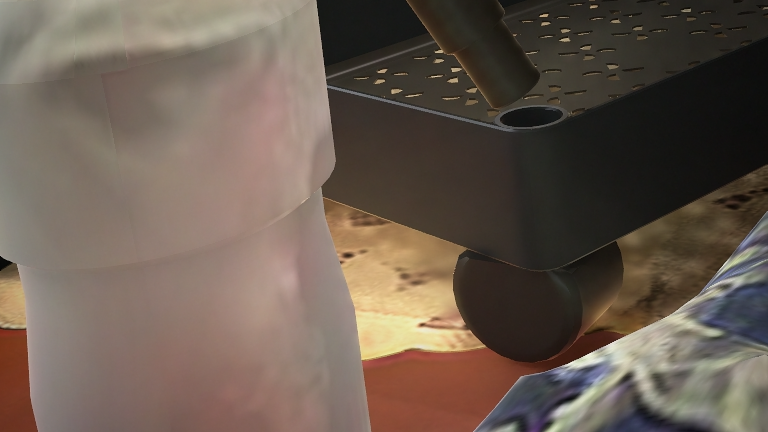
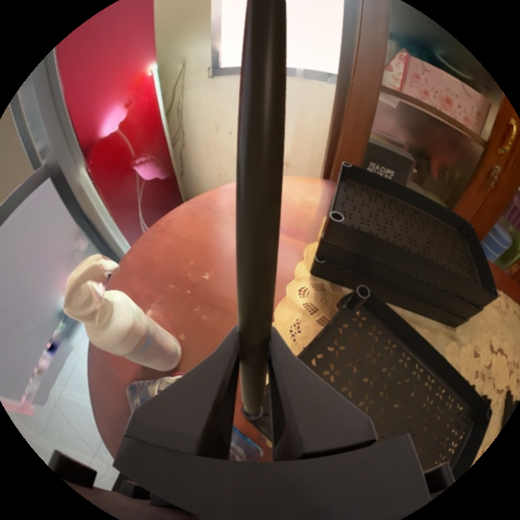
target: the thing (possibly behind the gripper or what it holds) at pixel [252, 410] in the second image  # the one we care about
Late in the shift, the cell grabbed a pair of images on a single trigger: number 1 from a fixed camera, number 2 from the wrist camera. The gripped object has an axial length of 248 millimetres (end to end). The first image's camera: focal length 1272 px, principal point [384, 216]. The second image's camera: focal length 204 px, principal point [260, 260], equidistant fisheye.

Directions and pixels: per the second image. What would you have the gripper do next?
Swing the gripped object's tail end 29 degrees down in the image, pivoting on its leading end. Move the gripped object 0.27 cm down in the image. Then push it straight in.
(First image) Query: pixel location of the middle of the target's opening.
[531, 116]
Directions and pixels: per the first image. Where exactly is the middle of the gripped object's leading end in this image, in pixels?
[517, 92]
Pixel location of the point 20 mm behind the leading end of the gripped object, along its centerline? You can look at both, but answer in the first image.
[468, 22]
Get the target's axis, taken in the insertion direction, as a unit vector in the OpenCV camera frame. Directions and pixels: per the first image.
[0.13, 0.92, 0.37]
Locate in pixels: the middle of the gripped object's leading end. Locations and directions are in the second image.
[252, 407]
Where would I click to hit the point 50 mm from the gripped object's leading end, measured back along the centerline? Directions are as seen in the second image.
[253, 376]
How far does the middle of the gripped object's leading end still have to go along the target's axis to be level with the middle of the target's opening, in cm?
0.63 cm
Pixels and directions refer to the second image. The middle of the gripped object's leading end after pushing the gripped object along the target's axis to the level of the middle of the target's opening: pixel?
[252, 407]
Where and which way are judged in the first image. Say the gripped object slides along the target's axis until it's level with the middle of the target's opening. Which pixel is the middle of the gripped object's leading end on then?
[519, 117]
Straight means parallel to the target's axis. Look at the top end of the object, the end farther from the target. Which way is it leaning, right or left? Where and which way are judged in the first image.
Left
